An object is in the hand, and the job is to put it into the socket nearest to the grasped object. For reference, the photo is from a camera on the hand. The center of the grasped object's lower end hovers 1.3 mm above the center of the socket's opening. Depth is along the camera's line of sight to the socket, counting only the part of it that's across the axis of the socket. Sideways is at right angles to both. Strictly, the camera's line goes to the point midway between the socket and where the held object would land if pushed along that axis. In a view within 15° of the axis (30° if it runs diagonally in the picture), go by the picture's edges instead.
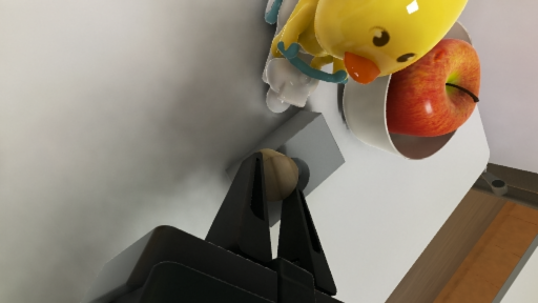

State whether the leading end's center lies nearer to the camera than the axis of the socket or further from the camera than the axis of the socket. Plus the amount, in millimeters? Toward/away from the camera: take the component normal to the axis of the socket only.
24 mm nearer
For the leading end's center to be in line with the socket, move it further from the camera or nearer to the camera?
further
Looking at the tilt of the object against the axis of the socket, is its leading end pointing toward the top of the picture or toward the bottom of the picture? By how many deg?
3 deg down
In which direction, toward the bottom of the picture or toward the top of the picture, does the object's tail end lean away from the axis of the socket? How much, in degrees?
3 deg up
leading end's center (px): (264, 169)
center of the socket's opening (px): (291, 178)
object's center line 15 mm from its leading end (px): (273, 175)
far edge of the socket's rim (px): (304, 189)
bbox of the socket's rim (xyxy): [271, 157, 309, 198]
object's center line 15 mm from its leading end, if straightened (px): (273, 176)
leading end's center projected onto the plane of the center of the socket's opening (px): (264, 168)
